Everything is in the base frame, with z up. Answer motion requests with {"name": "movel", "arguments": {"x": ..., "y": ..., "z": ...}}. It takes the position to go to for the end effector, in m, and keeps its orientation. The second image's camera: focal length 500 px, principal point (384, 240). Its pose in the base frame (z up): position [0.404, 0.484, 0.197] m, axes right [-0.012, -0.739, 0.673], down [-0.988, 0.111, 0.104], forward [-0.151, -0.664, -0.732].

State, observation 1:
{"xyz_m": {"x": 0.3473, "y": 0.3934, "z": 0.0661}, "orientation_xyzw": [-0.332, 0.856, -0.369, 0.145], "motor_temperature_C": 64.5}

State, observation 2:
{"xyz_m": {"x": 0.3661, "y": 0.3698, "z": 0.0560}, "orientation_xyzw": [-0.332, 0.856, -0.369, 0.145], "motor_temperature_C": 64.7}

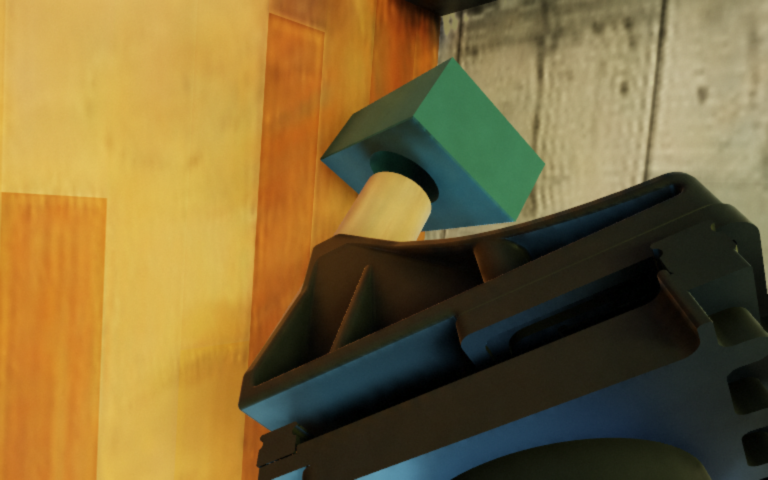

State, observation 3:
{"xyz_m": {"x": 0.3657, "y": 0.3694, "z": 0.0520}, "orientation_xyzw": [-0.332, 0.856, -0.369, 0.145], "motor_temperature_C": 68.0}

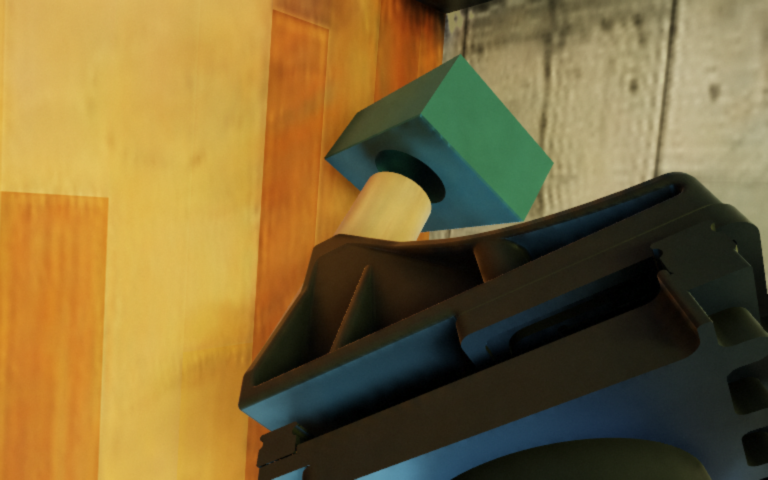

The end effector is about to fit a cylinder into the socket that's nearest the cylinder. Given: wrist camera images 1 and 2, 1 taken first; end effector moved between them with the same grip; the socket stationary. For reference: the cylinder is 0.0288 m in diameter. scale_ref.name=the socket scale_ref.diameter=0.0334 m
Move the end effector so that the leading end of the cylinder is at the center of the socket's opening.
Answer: {"name": "movel", "arguments": {"x": 0.3731, "y": 0.3629, "z": 0.0515}}

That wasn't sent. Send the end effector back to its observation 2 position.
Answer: {"name": "movel", "arguments": {"x": 0.3661, "y": 0.3698, "z": 0.0560}}

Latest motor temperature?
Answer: 68.0 C
